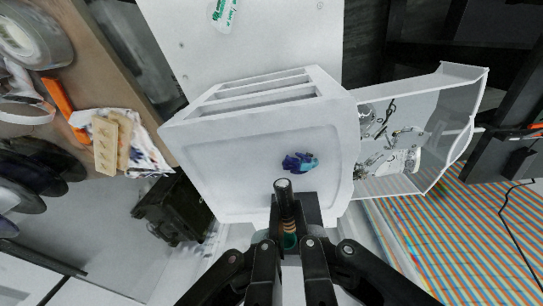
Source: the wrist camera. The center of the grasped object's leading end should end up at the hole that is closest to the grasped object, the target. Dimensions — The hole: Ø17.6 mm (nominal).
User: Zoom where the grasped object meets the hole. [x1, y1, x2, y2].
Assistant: [250, 190, 350, 290]
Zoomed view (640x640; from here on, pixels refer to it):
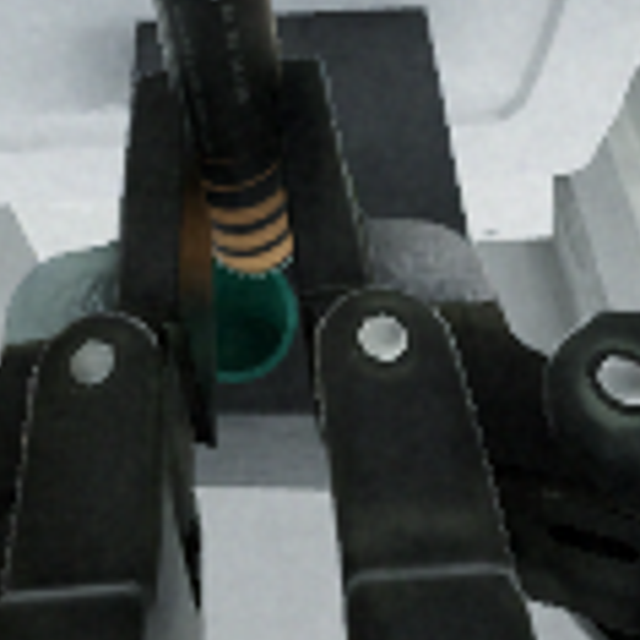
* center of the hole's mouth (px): (232, 313)
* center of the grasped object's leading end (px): (257, 238)
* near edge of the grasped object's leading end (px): (266, 281)
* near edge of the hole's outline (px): (243, 371)
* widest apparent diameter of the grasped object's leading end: 95 px
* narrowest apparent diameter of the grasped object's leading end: 84 px
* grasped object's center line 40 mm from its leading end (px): (215, 21)
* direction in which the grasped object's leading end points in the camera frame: [0.18, 0.87, 0.46]
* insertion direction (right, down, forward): [0.16, 0.80, 0.58]
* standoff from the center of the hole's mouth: 28.7 mm
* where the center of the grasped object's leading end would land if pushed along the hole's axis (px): (273, 335)
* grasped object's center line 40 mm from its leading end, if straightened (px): (226, 57)

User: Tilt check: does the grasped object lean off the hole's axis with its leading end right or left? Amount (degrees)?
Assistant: right, 1°

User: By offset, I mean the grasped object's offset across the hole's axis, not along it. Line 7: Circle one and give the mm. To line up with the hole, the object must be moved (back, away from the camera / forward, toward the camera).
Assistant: Back, away from the camera, 4.4 mm

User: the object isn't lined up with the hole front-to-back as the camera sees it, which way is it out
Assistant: forward, toward the camera

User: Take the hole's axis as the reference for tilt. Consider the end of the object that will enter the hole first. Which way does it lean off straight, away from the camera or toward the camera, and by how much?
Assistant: Toward the camera, 8°

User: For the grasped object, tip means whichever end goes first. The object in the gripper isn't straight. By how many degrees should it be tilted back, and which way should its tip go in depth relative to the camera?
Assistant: 8°, tip away from the camera
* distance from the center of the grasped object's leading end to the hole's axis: 7.2 mm
